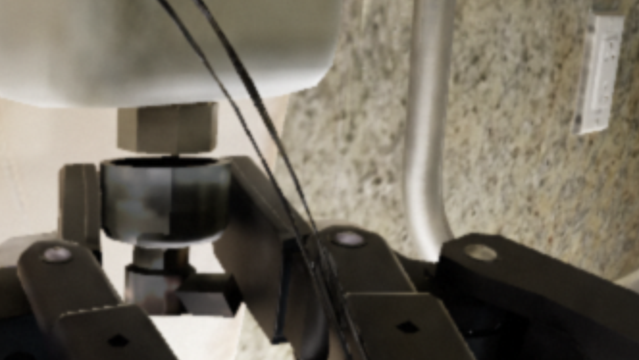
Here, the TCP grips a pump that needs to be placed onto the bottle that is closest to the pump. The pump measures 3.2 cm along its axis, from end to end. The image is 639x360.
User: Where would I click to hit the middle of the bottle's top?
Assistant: [166, 147]
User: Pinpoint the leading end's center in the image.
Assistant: [164, 158]
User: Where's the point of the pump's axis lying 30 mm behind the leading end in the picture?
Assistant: [158, 305]
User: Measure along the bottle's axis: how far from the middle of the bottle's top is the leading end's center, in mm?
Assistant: 1.8 mm
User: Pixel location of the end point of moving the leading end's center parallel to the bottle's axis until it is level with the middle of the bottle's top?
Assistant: [164, 149]
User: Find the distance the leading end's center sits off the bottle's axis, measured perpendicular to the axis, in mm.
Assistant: 2.9 mm
